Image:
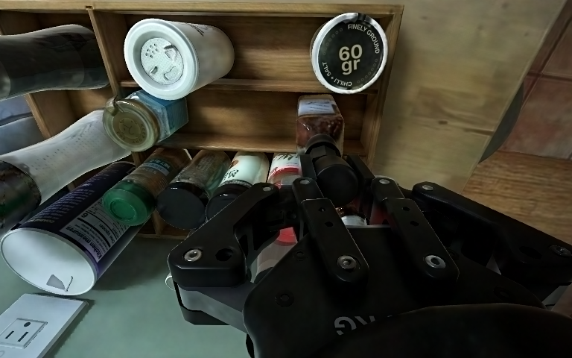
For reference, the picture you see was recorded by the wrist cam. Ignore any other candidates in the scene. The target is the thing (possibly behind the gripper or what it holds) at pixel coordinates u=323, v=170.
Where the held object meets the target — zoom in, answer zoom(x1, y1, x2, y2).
zoom(280, 140, 380, 240)
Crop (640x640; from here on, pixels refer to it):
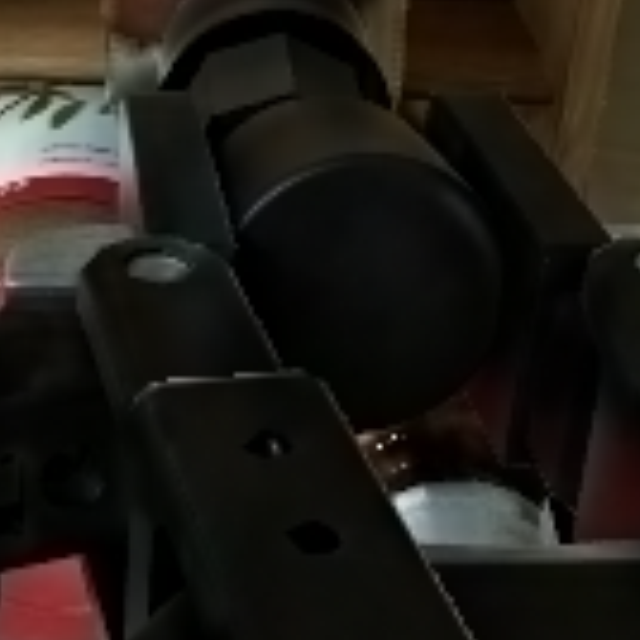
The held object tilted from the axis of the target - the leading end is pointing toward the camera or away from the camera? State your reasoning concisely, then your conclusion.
Leading end at (316, 221)
20 mm back along its center line: (360, 301)
If it were straight, that would be at (336, 329)
The difference has a component of 22.1 px toward the camera
At about 9.67 px/mm, that's 22.1 / 9.67 = 2.3 mm
Its back end leans asin(2.3 / 20) = 7° that way, so its leading end points away from the camera
=> away
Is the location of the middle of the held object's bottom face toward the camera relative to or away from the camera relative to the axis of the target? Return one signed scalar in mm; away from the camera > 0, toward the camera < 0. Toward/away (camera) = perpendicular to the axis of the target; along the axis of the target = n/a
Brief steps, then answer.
Leading end at (316, 221), target at (279, 191)
Gap along the axis ≈ 3.8 mm
Pushed straight on, it lands at (313, 203)
Its miss has a component of 18.2 px away from the camera
Scale that way ≈ 8.78 px/mm
Offset = 18.2 / 8.78 = 2.1 mm
=> 2.1
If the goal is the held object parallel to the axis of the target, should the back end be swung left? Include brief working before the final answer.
Leading end at (316, 221)
20 mm back along its center line: (360, 301)
If it were straight, that would be at (336, 329)
The difference has a component of 28.3 px right
At about 11.57 px/mm, that's 28.3 / 11.57 = 2.4 mm
Its back end leans asin(2.4 / 20) = 7° that way, so its leading end points left
=> yes
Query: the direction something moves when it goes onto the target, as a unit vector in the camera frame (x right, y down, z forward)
[0.06, -0.49, 0.87]
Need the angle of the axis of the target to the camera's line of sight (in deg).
27°
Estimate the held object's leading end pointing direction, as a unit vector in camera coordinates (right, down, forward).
[-0.03, -0.36, 0.93]
